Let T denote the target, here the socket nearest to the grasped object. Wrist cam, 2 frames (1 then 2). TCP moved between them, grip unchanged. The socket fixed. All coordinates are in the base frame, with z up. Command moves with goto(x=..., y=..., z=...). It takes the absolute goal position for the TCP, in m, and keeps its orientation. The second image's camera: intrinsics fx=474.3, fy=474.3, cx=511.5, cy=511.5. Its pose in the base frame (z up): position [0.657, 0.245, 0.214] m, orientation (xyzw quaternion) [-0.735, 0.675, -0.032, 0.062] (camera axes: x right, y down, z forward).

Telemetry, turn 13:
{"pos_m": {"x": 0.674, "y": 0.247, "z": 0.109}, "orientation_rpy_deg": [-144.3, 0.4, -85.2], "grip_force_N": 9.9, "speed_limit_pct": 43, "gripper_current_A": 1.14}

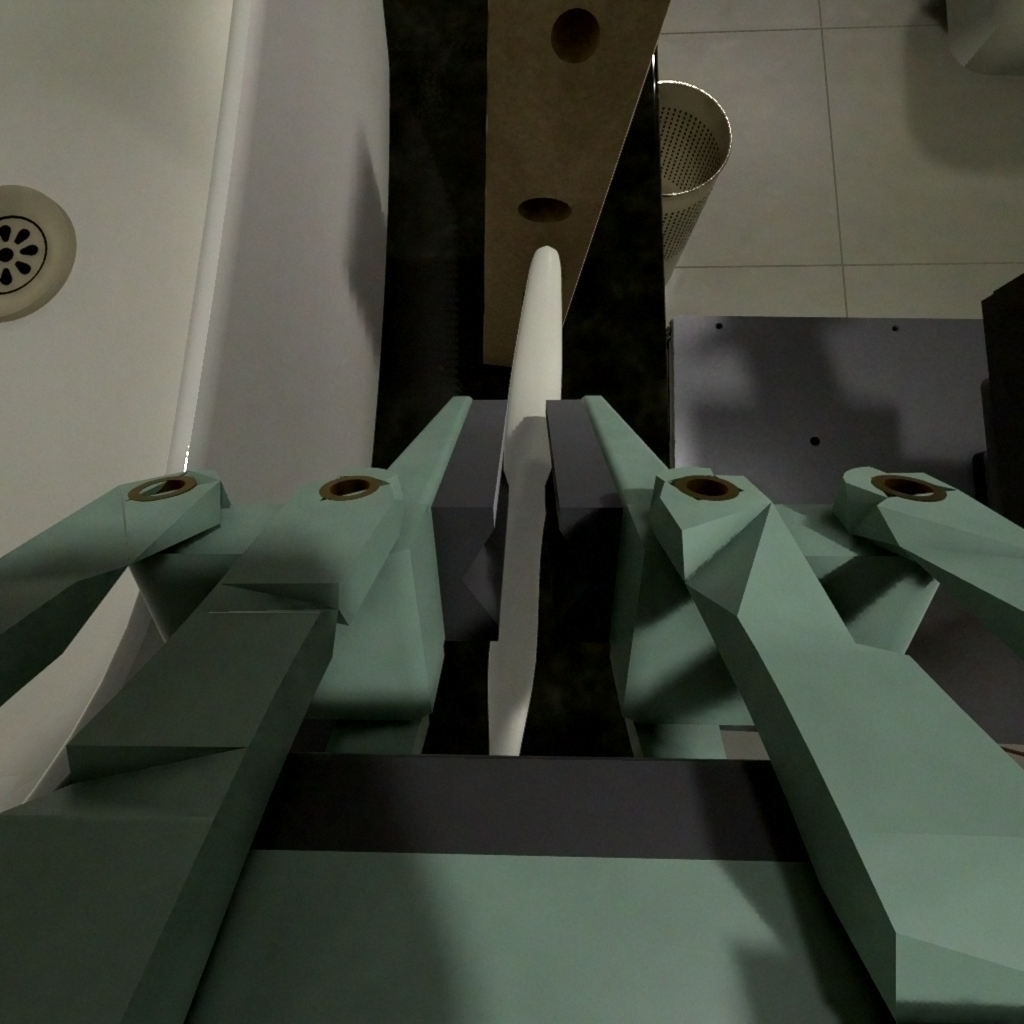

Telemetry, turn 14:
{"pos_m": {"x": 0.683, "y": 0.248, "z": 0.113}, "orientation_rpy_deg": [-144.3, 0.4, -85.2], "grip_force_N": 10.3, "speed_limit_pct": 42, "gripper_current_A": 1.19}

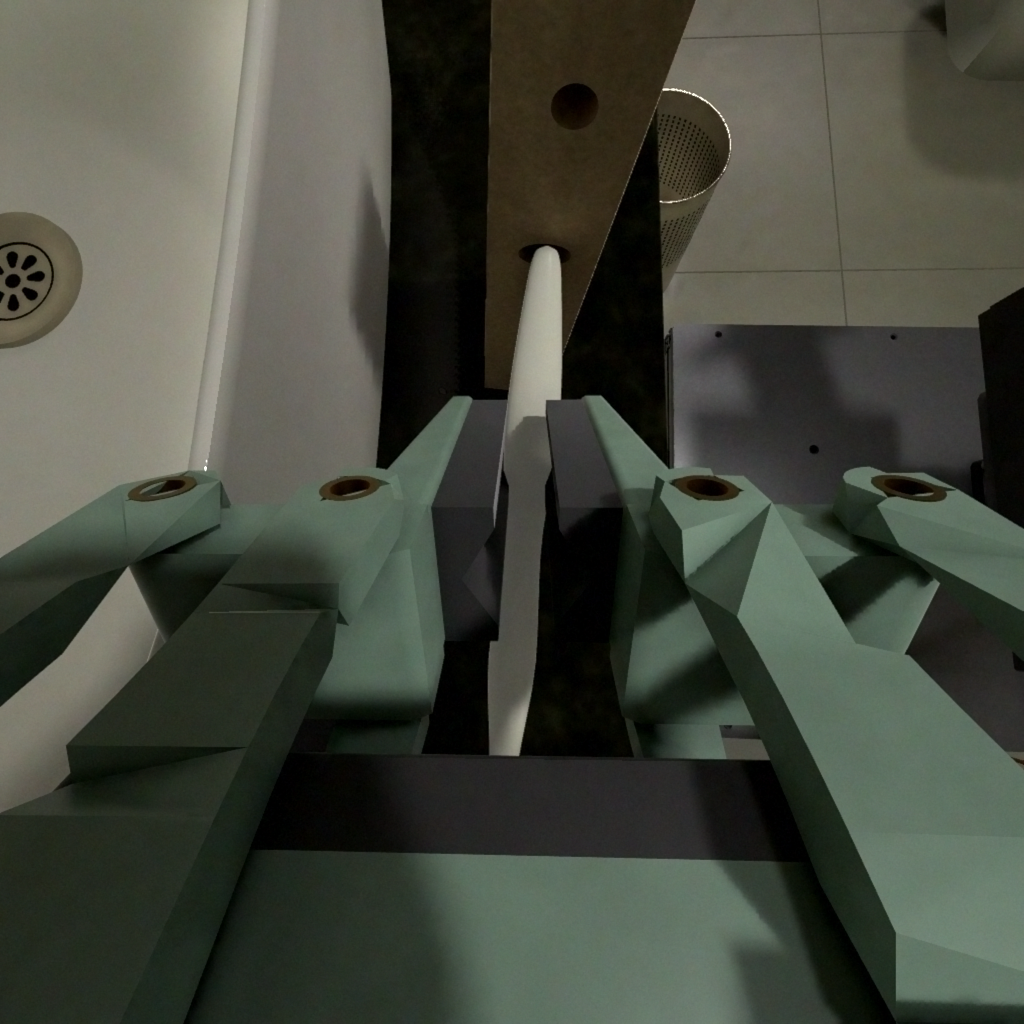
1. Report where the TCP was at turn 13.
{"x": 0.674, "y": 0.247, "z": 0.109}
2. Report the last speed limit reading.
42%
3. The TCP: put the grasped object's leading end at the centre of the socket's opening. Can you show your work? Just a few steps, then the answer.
Now at {"x": 0.683, "y": 0.248, "z": 0.113}
Move by {"x": 0.002, "y": 0.001, "z": -0.006}
x: 0.683 + 0.002 = 0.685
y: 0.248 + 0.001 = 0.249
z: 0.113 - 0.006 = 0.107
Answer: goto(x=0.685, y=0.249, z=0.107)
